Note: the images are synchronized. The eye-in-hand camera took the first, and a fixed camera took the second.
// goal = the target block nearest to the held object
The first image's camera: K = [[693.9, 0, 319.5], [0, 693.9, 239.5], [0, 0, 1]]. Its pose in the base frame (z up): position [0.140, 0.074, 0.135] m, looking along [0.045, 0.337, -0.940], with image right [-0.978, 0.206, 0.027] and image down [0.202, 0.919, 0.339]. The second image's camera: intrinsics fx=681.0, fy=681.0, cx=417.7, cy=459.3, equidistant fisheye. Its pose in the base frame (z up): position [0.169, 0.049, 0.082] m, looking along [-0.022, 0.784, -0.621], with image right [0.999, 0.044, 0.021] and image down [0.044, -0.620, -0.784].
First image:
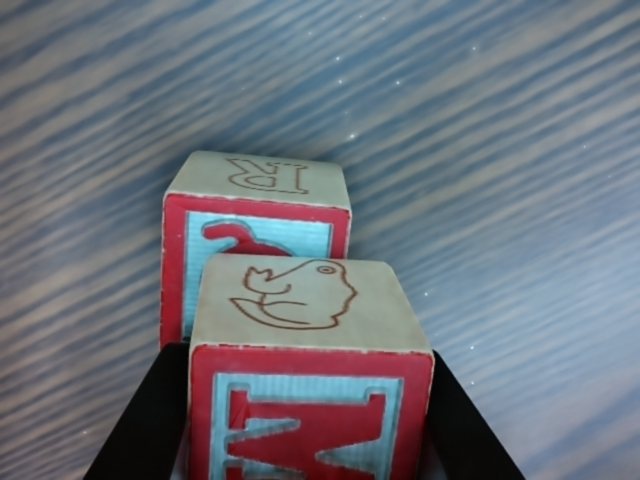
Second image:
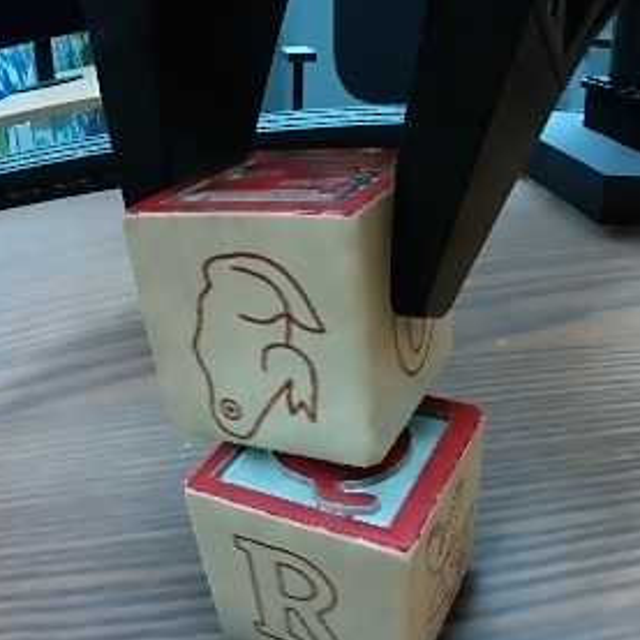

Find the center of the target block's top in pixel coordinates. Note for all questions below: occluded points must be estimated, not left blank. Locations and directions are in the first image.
(252, 286)
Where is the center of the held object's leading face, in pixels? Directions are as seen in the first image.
(292, 339)
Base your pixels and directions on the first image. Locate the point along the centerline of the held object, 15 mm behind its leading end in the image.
(298, 388)
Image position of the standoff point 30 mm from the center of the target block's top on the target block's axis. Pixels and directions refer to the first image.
(236, 384)
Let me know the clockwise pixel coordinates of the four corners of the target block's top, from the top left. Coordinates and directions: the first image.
(161, 189), (354, 206), (333, 373), (157, 360)
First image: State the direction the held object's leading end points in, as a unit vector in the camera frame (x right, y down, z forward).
[-0.09, -0.34, 0.93]
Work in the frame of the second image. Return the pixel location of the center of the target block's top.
(341, 443)
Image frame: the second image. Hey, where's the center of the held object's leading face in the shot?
(318, 388)
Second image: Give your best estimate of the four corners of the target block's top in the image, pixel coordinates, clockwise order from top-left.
(294, 364), (489, 406), (411, 557), (175, 485)
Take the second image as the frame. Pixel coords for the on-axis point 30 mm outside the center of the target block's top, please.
(330, 211)
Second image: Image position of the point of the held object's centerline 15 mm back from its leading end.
(304, 287)
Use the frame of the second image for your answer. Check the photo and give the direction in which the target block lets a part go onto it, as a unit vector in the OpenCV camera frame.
[-0.02, 0.78, 0.62]
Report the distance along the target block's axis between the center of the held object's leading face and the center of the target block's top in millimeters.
1.4 mm
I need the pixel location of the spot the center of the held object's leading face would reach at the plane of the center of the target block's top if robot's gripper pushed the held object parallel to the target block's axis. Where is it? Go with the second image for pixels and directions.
(318, 397)
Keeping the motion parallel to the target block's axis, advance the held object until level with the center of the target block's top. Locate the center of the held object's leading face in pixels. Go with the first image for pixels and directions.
(292, 335)
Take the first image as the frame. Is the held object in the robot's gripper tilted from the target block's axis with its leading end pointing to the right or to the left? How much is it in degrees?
4° left
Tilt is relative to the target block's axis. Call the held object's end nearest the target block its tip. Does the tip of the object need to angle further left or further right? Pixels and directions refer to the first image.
Further right
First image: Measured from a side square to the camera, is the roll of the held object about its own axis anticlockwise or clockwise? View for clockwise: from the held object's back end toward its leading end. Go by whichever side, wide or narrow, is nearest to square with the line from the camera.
Clockwise
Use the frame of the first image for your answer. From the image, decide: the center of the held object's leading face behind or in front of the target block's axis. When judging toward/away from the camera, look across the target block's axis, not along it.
Behind
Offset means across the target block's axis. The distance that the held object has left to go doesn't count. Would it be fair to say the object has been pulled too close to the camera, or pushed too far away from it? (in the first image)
pushed
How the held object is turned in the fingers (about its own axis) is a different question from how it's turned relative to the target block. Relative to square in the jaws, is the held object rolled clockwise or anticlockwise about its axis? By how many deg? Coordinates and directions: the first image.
1° clockwise
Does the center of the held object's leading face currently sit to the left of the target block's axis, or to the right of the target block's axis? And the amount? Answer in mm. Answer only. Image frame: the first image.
7.4 mm right
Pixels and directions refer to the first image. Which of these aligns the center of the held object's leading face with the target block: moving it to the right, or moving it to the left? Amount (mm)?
7.4 mm left
